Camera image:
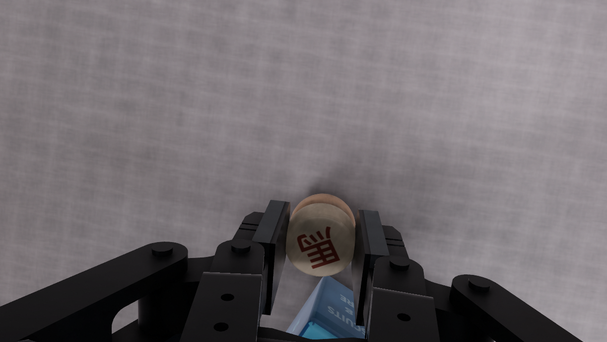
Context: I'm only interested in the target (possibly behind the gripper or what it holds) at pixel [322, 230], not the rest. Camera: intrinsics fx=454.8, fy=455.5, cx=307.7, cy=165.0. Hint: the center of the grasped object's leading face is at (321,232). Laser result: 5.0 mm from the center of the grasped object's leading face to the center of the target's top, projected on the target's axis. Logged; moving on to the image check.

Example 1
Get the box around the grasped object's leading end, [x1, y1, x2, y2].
[287, 201, 355, 261]

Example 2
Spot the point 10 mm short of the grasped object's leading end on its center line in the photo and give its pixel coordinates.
(319,247)

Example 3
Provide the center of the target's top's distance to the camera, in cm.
17.2 cm

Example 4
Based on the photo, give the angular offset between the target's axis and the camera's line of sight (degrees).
15

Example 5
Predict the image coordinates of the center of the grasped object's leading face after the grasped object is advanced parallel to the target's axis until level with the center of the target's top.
(321,228)

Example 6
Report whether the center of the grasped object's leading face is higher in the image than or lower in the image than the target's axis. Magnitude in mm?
1 mm higher

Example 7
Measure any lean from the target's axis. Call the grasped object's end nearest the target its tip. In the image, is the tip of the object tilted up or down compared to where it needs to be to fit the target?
up

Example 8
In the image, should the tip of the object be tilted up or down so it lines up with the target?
down
